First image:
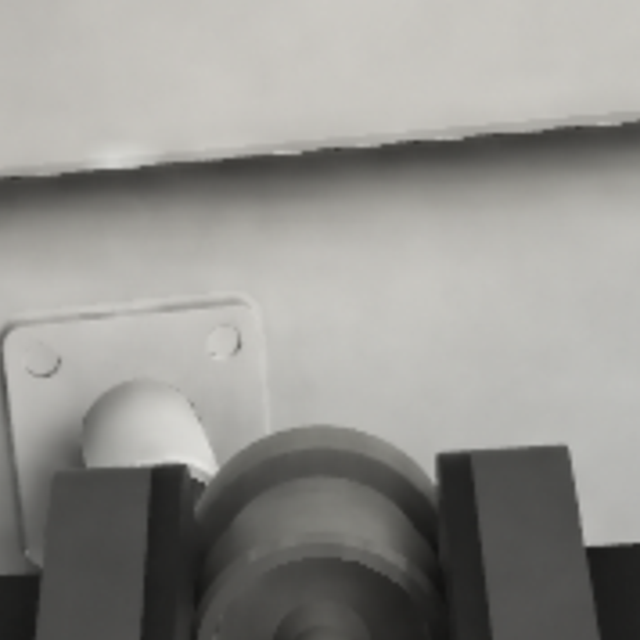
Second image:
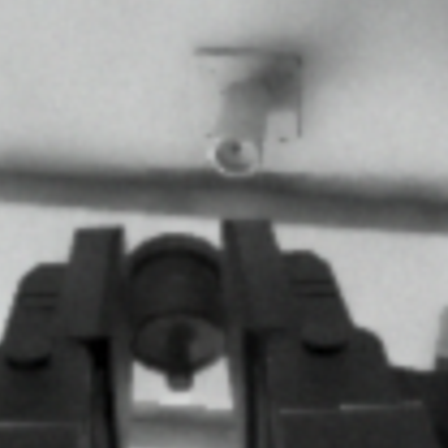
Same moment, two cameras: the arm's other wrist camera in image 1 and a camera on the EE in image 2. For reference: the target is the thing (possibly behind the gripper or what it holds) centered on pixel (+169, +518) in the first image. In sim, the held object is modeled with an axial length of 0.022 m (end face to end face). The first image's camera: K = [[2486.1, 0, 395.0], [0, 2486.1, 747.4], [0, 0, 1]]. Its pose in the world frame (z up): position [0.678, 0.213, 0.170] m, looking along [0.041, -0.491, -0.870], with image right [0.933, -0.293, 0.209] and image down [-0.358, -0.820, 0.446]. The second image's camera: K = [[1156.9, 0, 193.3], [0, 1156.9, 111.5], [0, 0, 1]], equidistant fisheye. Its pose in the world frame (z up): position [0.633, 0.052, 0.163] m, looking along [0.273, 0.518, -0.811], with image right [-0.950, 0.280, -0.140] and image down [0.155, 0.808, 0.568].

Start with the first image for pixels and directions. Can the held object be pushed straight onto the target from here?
Not yet. Tilt the held object's tail end 10 degrees to the right and 4 degrees away from the viewer, pivoting on its leading end. Move the held object 7.6 mm to the left and 3.3 mm away from the viewer. Then guide it straight on.
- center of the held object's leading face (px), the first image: (321, 548)
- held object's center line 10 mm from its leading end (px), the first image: (321, 620)
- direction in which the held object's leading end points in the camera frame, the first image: [-0.03, -0.45, 0.89]
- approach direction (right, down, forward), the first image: [-0.21, -0.45, 0.87]
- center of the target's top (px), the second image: (235, 157)
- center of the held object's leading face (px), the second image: (175, 268)
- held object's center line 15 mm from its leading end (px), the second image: (178, 345)
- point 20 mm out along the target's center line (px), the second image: (219, 243)
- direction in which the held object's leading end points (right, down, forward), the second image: [-0.04, -0.58, 0.81]
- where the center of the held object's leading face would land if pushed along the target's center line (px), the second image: (194, 181)
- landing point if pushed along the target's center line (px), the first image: (262, 427)
